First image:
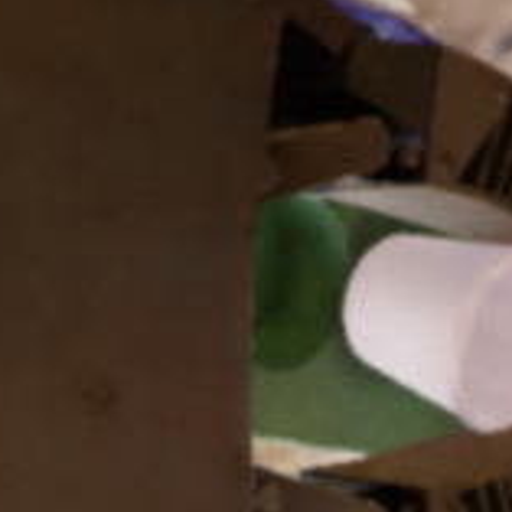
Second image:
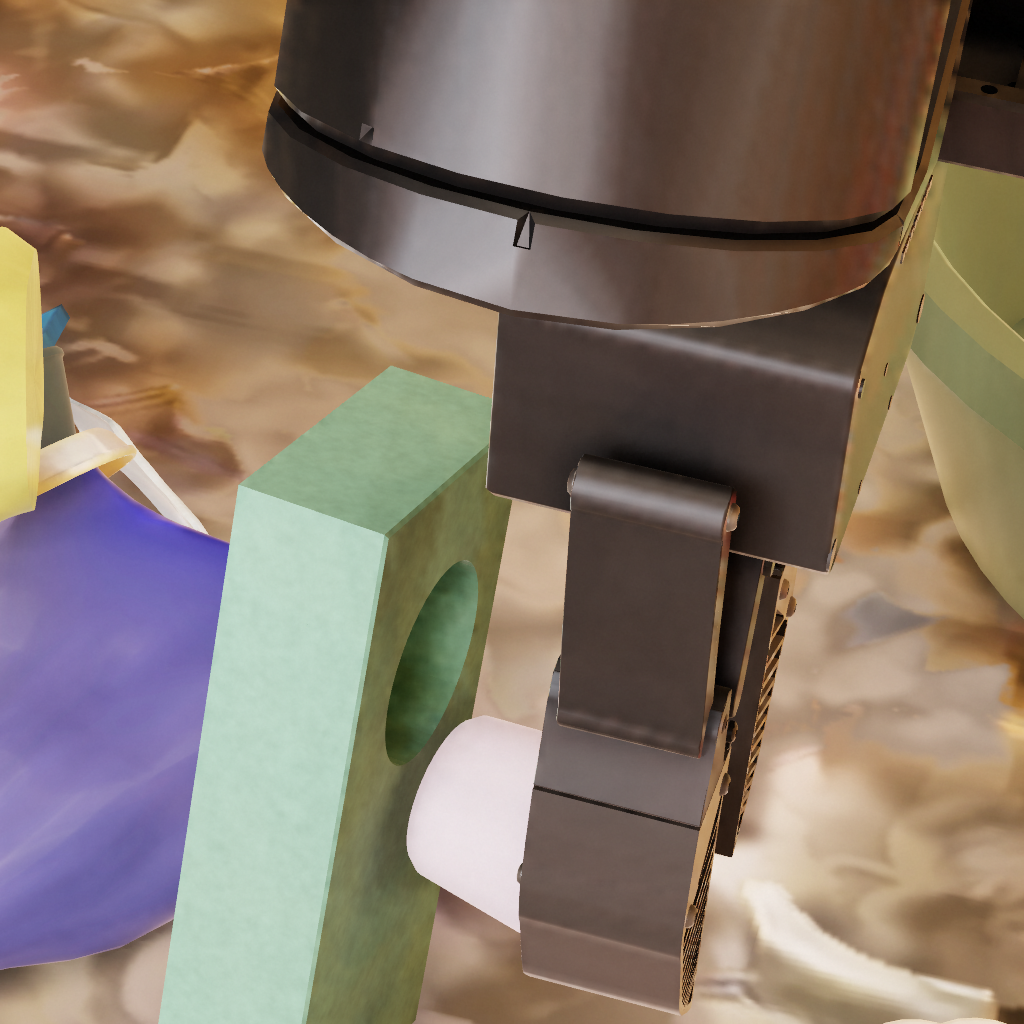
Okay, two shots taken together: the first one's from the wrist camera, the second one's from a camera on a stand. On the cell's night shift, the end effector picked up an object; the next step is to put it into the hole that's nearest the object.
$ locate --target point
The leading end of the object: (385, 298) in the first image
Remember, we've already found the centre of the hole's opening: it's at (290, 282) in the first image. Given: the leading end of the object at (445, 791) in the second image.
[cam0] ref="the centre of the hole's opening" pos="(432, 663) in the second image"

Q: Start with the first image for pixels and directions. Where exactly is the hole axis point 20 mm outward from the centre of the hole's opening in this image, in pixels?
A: (356, 297)
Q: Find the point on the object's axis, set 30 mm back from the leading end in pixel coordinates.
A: (487, 332)
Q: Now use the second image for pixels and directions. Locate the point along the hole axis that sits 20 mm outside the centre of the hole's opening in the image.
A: (537, 700)
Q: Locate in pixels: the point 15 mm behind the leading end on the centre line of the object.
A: (519, 823)
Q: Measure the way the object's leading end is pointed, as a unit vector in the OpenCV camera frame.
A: [-0.87, -0.34, 0.34]
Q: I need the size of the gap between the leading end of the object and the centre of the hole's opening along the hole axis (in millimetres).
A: 5.4 mm
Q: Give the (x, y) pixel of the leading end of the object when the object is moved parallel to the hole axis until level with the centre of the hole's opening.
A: (418, 781)
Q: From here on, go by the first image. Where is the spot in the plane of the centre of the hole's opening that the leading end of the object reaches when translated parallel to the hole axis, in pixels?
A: (368, 294)
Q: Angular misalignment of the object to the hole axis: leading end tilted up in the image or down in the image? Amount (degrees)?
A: Up, 4.7 degrees
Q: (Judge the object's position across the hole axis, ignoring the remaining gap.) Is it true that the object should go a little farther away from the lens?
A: No
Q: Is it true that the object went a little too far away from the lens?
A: Yes
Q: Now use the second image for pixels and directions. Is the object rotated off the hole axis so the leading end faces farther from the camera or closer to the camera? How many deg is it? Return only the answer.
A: Farther, 3.8 degrees
